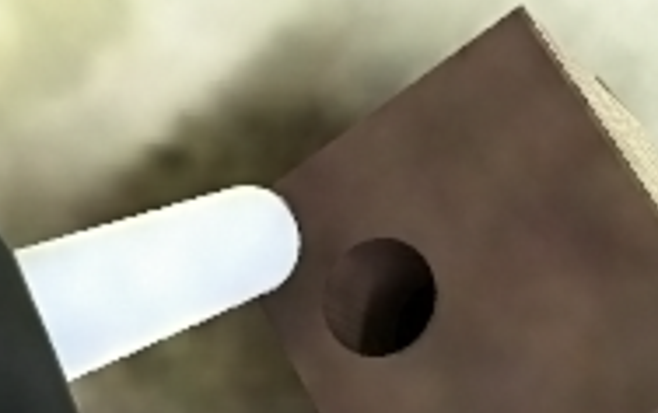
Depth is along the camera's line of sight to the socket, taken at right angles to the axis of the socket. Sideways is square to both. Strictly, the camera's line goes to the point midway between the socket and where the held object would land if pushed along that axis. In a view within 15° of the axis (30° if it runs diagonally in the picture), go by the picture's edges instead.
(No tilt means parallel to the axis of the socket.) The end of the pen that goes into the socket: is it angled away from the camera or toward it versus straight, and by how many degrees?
Away from the camera, 14.0°

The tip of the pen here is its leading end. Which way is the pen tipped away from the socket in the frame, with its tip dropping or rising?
rising

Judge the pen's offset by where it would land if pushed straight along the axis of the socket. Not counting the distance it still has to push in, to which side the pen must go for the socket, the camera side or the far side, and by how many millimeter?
To the camera side, 9.6 mm.
